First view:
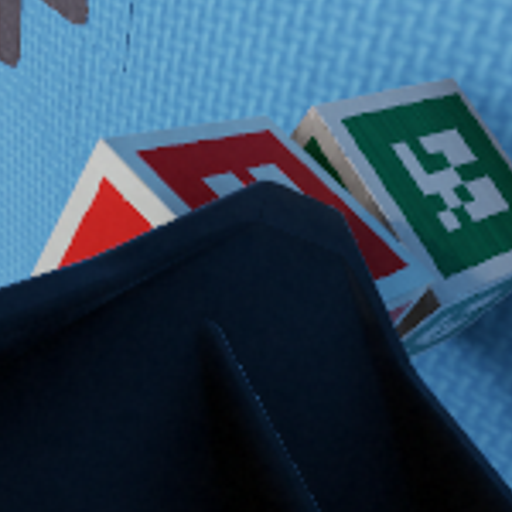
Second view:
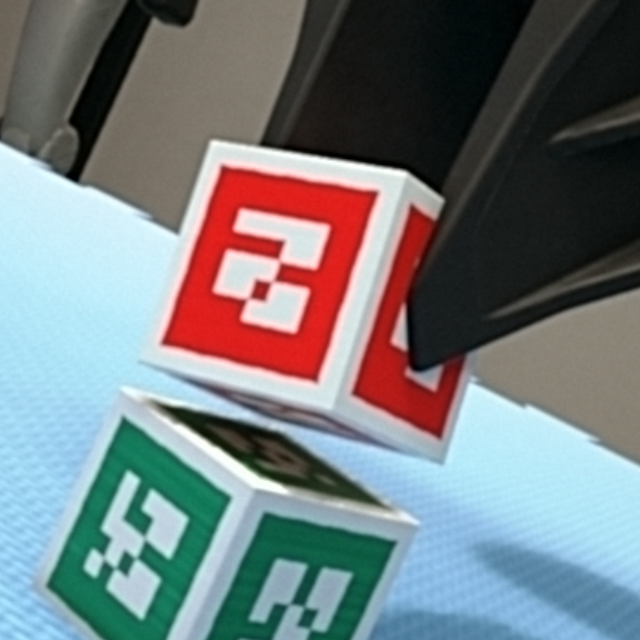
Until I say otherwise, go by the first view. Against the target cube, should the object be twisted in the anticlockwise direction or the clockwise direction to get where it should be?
clockwise

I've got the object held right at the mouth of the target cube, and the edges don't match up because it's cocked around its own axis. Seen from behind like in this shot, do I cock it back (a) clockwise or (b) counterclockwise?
a

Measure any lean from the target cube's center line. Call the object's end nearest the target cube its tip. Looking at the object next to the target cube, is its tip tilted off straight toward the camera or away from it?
Its tip is tilted off away from the camera.

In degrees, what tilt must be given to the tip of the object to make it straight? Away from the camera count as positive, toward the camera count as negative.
-15°

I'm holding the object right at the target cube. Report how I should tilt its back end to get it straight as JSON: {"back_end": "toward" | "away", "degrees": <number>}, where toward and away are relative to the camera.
{"back_end": "away", "degrees": 15}

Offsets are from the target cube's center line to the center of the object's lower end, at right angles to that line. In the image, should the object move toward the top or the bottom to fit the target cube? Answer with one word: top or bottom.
top

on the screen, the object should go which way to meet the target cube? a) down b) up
b

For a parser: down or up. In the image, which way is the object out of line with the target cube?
down
